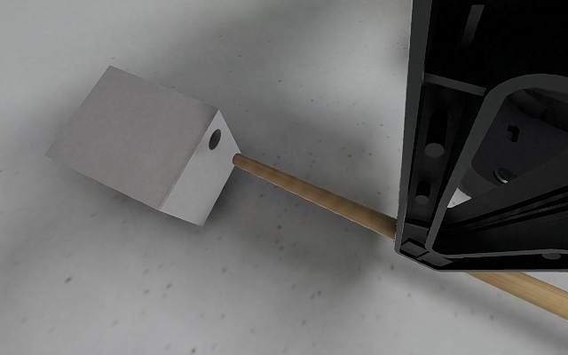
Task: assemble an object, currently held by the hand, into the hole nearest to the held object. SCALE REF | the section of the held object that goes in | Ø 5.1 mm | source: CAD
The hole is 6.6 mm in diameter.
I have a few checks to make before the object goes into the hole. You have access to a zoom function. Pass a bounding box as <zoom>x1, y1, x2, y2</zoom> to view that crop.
<zoom>190, 100, 310, 220</zoom>
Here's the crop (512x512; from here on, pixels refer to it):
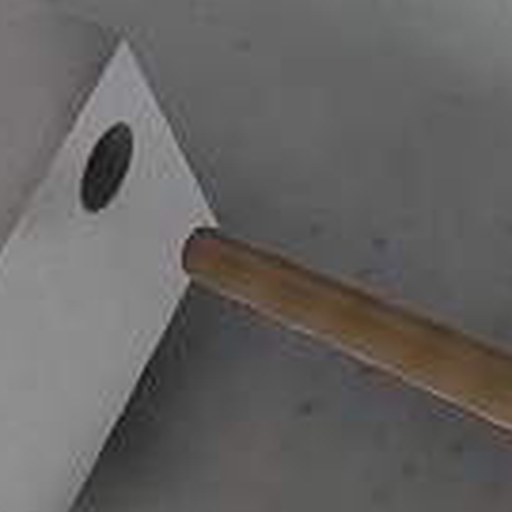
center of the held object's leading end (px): [189, 246]
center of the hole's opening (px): [107, 168]
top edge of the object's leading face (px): [200, 220]
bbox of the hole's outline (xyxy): [81, 125, 131, 210]
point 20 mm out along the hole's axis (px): [354, 272]
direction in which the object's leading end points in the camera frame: [-0.90, -0.40, 0.16]
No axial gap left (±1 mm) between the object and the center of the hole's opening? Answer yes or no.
no
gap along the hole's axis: 6.4 mm
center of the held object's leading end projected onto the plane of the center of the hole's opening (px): [115, 215]
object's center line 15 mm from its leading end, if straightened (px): [368, 322]
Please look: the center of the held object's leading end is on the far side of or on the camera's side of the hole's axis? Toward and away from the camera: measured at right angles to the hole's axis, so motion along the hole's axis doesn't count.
far side
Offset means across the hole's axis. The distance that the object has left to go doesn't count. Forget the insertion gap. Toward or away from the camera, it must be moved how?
Toward the camera
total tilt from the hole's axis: 1 degree
